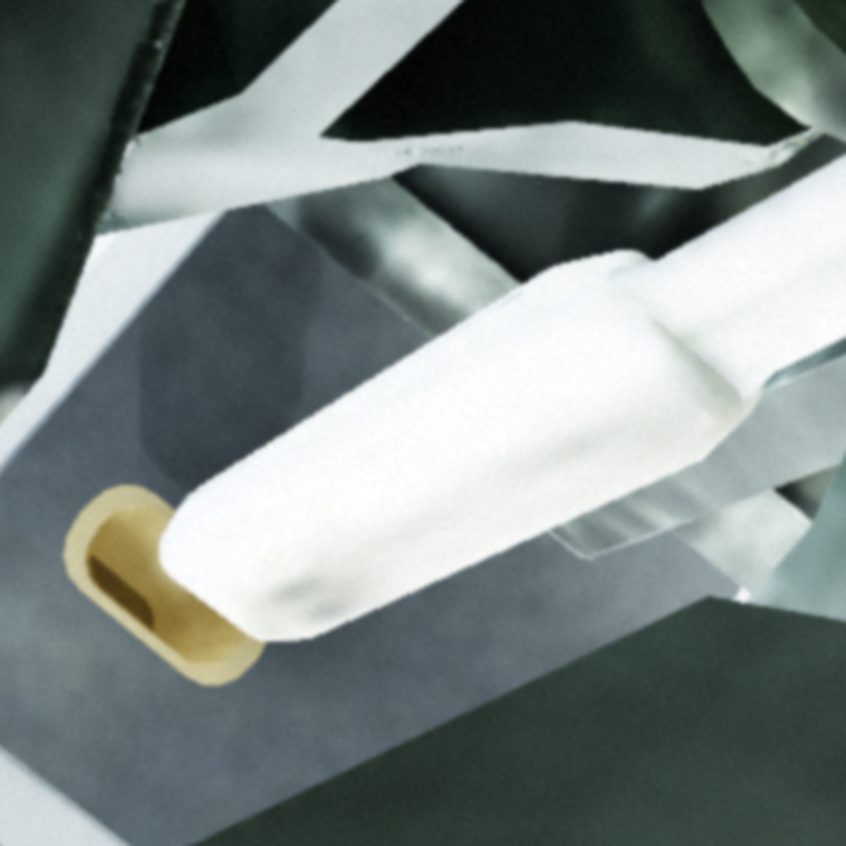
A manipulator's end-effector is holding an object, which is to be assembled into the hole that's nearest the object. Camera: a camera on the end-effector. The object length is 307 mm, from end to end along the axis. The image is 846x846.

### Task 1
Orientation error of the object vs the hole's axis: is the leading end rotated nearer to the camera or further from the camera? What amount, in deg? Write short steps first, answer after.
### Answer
Leading end at (225, 580)
50 mm back along its center line: (427, 468)
If it were straight, that would be at (470, 545)
The difference has a component of 30.3 px nearer to the camera
At about 9.85 px/mm, that's 30.3 / 9.85 = 3.1 mm
Its tail end leans asin(3.1 / 50) = 4° that way, so its leading end points further from the camera
Answer: Further, 4°
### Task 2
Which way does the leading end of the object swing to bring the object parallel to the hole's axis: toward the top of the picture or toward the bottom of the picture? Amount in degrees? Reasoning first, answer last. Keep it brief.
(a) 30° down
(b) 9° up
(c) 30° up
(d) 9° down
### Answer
Leading end at (225, 580)
50 mm back along its center line: (427, 468)
If it were straight, that would be at (470, 545)
The difference has a component of 82.0 px toward the top of the picture
At about 11.06 px/mm, that's 82.0 / 11.06 = 7.4 mm
Its tail end leans asin(7.4 / 50) = 9° that way, so its leading end points toward the bottom of the picture
Answer: b
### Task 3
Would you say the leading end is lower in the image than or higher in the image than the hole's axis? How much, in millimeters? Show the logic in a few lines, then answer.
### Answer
Leading end at (225, 580), hole at (171, 585)
Gap along the axis ≈ 12.9 mm
Pushed straight in, it lands at (172, 587)
Its miss has a component of 1.8 px toward the bottom of the picture
Scale that way ≈ 9.25 px/mm
Offset = 1.8 / 9.25 = 0.2 mm
Answer: Lower, 0.2 mm
